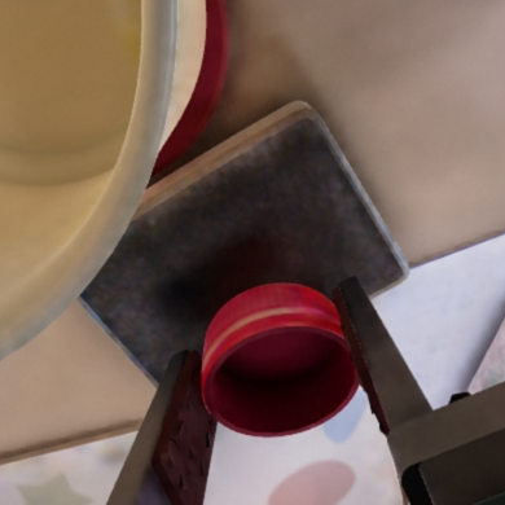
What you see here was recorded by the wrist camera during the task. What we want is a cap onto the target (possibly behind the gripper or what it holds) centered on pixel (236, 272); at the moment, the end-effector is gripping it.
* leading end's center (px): (274, 333)
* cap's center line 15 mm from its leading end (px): (282, 378)
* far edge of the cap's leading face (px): (277, 380)
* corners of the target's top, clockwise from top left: (43, 267), (310, 99), (414, 277), (176, 415)
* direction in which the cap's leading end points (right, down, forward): [-0.14, -0.44, 0.89]
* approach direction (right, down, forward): [-0.08, -0.29, 0.95]
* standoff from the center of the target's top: 9 mm
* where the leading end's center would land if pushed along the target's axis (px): (271, 316)
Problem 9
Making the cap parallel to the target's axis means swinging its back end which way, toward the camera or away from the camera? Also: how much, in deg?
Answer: toward, 10°
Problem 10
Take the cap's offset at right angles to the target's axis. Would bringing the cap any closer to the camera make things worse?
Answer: No
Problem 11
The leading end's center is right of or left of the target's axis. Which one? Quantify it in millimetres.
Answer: right, 9 mm
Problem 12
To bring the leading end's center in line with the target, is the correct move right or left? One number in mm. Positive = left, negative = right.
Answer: +9
